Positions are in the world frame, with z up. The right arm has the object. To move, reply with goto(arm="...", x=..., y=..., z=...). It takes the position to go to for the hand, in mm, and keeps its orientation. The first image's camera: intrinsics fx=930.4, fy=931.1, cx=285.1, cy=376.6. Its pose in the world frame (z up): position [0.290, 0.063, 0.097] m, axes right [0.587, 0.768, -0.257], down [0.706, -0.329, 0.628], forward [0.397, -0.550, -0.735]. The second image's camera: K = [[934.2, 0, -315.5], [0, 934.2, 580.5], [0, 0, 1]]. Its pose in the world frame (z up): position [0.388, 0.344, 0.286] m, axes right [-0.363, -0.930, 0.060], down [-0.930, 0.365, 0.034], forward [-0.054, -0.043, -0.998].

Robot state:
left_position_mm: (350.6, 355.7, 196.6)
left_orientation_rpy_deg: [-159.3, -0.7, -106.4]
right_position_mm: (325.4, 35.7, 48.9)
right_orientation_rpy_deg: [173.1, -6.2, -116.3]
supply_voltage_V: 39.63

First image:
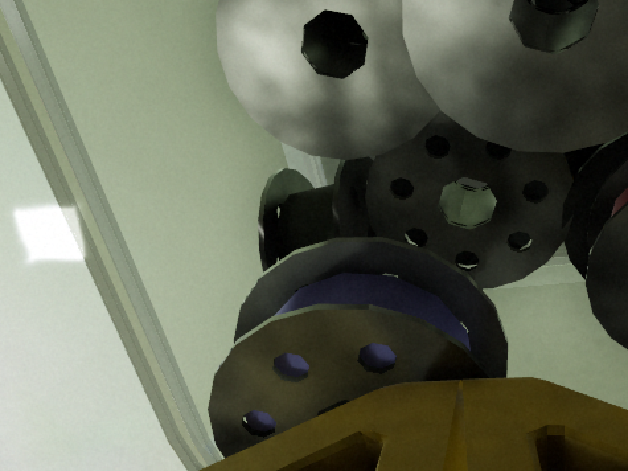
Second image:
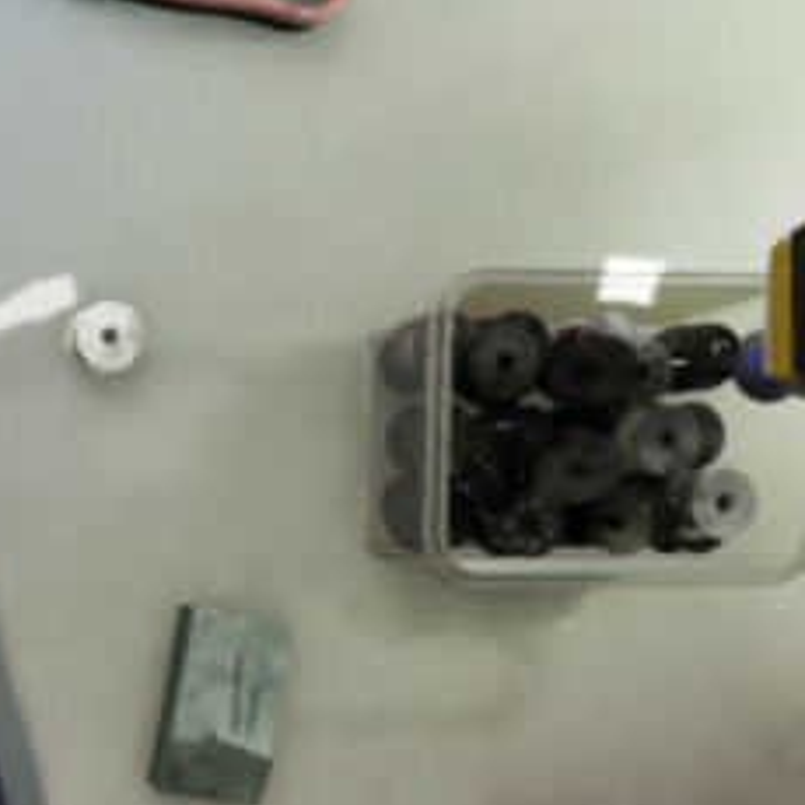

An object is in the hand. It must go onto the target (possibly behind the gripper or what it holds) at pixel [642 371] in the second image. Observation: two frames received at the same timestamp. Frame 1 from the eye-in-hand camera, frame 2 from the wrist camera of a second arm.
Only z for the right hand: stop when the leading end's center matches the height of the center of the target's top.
goto(arm="right", x=325.4, y=35.7, z=19.2)
